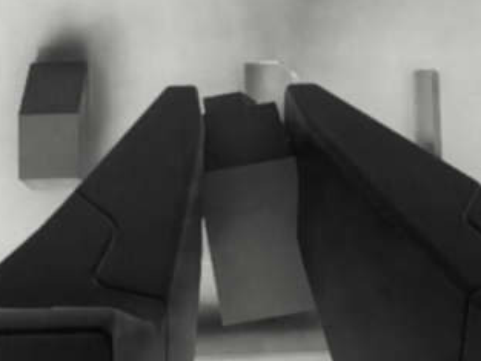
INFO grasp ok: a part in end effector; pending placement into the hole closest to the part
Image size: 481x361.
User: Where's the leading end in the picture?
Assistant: [236, 142]
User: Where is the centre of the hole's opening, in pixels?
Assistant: [272, 114]
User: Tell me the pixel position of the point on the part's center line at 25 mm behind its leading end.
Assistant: [257, 238]
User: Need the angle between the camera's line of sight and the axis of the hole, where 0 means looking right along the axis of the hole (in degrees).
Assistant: 14 degrees
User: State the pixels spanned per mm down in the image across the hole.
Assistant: 5.7
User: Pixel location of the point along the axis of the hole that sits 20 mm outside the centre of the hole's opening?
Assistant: [291, 141]
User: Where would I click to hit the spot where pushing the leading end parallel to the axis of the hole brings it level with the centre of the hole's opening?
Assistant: [226, 119]
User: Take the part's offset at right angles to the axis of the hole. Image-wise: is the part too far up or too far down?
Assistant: Too far down
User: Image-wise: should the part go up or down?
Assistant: Up
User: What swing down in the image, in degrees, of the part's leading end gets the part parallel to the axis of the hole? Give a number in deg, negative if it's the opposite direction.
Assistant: 14
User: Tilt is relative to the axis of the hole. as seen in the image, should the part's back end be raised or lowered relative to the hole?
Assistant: it should be raised.
